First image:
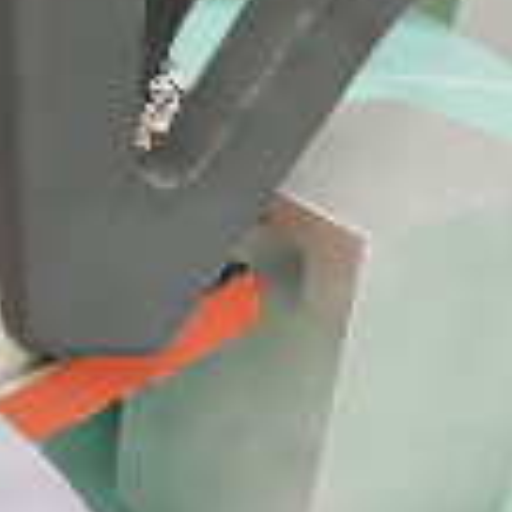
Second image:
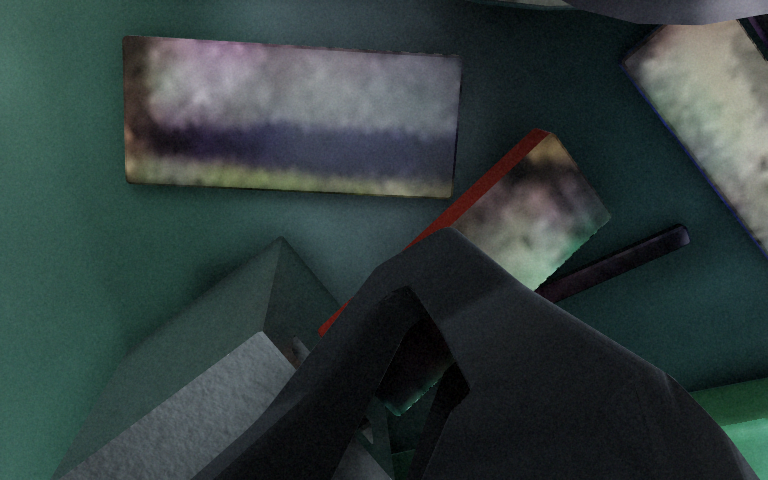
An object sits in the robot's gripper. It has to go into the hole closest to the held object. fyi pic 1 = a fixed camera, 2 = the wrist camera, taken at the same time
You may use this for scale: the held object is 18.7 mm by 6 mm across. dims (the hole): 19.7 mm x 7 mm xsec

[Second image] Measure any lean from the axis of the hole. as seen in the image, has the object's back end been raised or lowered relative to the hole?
it's been raised.

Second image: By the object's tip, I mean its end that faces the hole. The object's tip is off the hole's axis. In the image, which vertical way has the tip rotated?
Down

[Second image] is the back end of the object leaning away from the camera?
yes

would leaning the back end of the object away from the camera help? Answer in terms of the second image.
no

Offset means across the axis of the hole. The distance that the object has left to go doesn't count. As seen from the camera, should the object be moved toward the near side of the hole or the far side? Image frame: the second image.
near
